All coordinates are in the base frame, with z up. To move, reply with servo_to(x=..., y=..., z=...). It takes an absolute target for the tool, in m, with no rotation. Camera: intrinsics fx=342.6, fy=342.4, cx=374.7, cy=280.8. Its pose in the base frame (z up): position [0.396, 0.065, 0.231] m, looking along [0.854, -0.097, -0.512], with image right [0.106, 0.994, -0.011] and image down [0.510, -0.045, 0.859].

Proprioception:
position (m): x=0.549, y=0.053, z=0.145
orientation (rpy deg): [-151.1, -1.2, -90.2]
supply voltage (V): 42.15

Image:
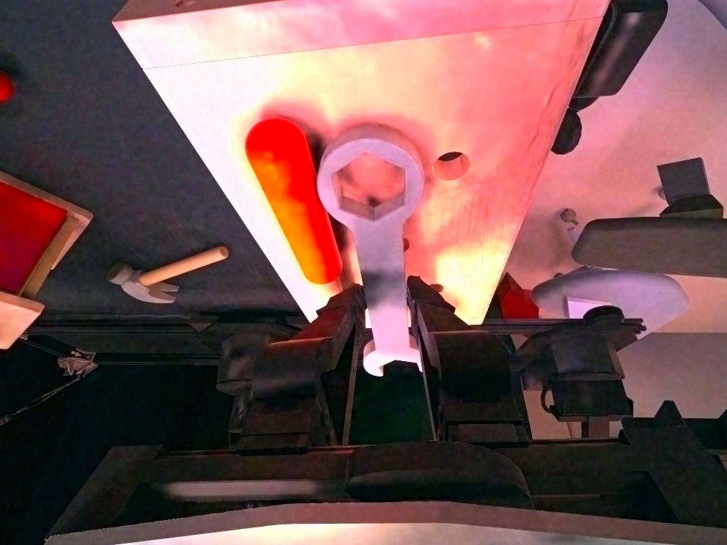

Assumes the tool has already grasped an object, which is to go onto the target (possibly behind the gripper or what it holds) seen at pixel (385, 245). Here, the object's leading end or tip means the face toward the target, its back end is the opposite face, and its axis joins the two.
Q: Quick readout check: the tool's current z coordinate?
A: 0.145
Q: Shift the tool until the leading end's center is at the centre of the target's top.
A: servo_to(x=0.538, y=0.054, z=0.128)
